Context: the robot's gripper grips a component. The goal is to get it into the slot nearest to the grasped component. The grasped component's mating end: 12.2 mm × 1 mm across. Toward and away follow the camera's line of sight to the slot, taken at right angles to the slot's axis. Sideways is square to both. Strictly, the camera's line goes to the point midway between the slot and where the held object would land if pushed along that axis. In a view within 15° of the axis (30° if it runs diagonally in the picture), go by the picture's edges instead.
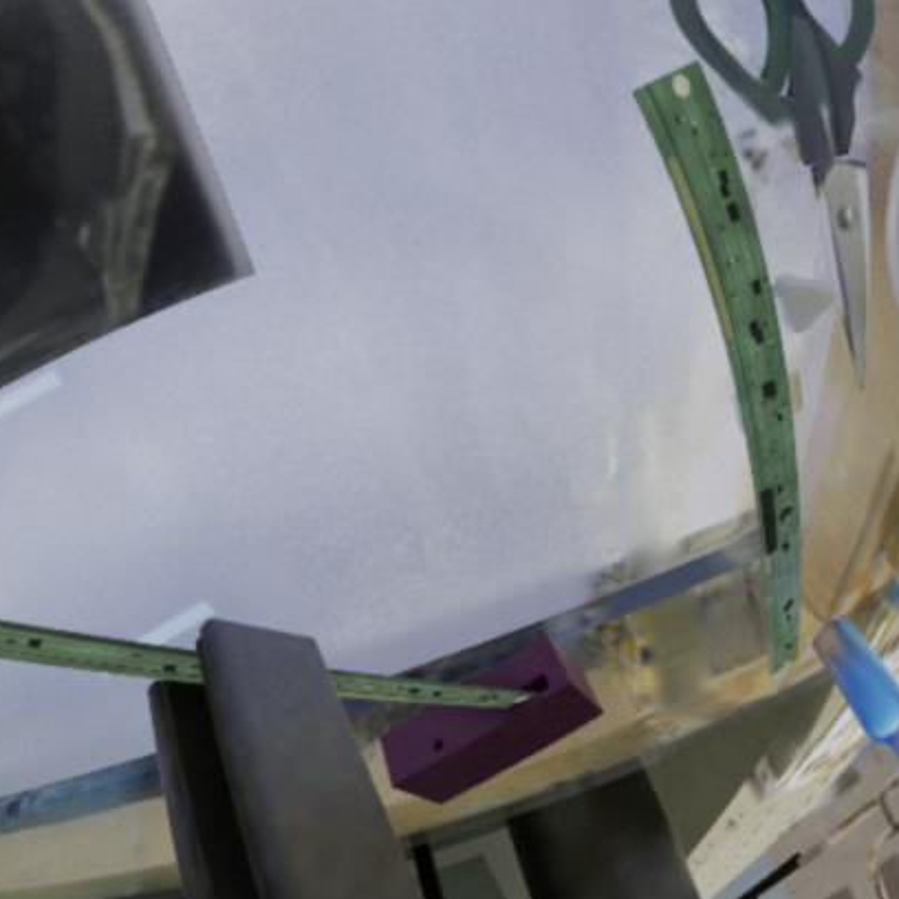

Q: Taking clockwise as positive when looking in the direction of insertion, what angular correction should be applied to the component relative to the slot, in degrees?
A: -11°
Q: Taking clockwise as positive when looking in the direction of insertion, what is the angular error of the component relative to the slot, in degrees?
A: 11°
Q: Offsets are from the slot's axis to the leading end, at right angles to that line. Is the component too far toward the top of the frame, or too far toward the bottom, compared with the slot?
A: Too far toward the bottom
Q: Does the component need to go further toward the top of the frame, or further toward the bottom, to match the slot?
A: Further toward the top
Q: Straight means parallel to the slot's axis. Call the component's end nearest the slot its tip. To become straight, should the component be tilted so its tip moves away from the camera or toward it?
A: It should be tilted so its tip moves toward the camera.
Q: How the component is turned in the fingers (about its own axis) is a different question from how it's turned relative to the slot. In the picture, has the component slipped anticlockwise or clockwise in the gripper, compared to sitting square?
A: clockwise
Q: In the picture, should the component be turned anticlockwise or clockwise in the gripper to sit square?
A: anticlockwise
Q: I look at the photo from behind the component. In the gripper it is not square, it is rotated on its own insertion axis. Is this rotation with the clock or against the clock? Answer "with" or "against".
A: with
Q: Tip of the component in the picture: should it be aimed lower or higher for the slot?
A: lower
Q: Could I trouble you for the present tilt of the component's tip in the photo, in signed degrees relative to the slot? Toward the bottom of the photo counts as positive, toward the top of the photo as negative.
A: -14°
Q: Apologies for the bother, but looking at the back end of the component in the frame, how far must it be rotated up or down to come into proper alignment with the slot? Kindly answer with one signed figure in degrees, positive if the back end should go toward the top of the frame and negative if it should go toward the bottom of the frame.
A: +14°
